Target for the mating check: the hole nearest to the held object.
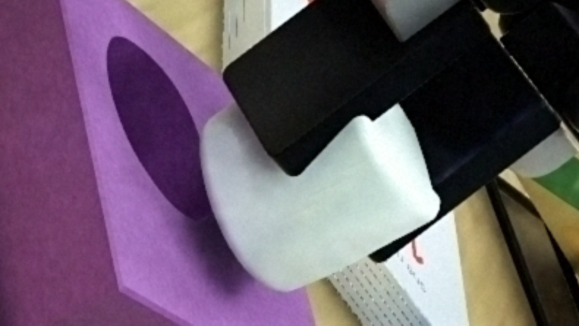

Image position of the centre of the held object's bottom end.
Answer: (237, 211)

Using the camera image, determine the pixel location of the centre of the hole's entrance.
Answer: (160, 127)

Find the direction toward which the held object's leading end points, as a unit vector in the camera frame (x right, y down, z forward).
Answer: [-0.87, 0.44, 0.24]

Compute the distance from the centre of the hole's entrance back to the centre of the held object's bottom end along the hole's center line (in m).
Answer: 0.006 m

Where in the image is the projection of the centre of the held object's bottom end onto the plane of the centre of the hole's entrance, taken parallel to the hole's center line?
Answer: (204, 227)

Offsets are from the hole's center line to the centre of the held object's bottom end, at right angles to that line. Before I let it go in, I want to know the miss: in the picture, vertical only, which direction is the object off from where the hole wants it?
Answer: Down

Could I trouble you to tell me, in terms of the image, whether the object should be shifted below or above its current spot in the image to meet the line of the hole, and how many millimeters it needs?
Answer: Above, 17 mm

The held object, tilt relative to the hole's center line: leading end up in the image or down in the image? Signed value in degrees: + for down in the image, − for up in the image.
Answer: 0

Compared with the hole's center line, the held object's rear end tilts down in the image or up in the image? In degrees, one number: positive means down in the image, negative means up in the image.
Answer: 0

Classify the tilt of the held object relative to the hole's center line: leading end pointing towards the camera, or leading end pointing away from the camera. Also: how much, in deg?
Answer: Towards, 1 degree

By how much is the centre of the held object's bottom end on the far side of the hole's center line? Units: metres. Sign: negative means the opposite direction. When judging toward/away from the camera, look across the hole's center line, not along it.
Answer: -0.002

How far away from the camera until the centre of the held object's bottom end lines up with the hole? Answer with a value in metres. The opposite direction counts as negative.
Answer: +0.002
